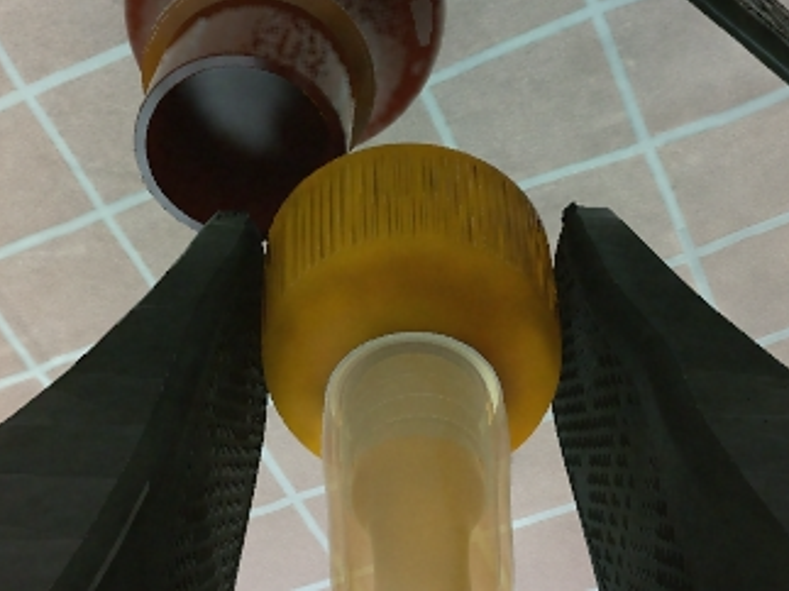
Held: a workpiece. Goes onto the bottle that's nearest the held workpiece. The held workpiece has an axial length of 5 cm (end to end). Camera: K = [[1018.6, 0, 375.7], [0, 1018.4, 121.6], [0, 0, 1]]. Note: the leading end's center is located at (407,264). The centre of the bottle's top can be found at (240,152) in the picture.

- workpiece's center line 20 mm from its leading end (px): (410,384)
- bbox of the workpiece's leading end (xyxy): [266, 140, 549, 374]
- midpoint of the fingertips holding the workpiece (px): (406,282)
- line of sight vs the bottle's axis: 29°
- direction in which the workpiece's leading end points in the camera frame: [0.01, -0.46, 0.89]
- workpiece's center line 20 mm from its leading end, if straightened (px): (408,381)
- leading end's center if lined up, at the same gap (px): (234,169)
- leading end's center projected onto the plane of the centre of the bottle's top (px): (406,246)
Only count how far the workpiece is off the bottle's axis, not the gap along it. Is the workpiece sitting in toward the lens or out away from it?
out
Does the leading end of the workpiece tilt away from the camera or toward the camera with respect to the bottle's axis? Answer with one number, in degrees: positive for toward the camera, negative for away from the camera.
1
